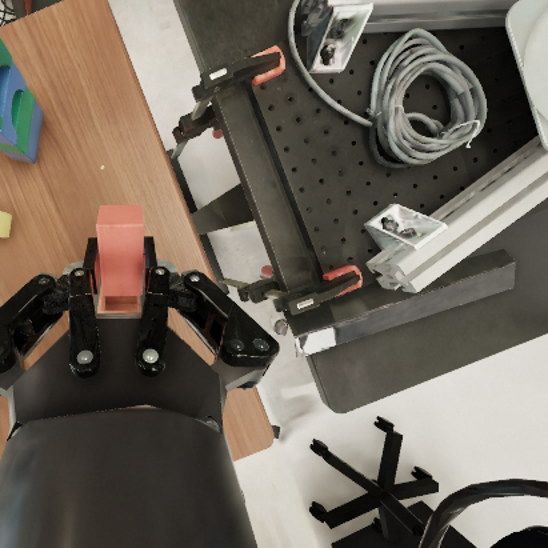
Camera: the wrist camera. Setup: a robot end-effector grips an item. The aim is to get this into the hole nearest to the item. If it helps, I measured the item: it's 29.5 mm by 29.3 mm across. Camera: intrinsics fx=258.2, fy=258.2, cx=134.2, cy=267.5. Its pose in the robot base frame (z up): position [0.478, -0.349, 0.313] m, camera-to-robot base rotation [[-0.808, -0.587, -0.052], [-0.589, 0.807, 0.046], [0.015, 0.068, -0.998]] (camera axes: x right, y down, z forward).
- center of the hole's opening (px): (119, 297)
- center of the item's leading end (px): (122, 283)
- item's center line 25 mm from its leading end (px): (121, 257)
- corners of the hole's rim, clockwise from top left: (103, 285), (137, 285), (138, 310), (100, 310)
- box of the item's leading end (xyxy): [102, 271, 142, 297]
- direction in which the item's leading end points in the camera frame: [-0.01, 0.79, 0.62]
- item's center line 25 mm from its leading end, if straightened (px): (121, 258)
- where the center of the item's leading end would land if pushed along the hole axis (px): (123, 306)
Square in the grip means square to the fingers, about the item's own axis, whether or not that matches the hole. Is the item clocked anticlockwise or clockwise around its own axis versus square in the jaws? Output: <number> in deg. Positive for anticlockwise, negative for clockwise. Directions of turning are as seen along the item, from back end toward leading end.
0
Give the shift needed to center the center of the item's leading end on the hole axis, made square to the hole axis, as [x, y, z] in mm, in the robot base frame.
[6.2, -2.8, -8.7]
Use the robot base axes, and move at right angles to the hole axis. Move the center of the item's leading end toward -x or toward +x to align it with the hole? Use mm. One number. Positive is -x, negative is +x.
-6.2
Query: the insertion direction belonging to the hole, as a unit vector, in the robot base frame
[-0.49, 0.66, -0.56]
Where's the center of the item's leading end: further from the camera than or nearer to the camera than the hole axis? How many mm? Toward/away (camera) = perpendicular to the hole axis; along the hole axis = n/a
10.7 mm nearer
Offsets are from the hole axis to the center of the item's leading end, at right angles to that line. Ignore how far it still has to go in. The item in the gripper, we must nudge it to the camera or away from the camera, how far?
Away from the camera, 10.7 mm.
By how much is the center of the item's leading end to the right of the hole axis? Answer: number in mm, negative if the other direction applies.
2.7
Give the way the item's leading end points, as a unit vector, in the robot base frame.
[-0.49, 0.67, -0.56]
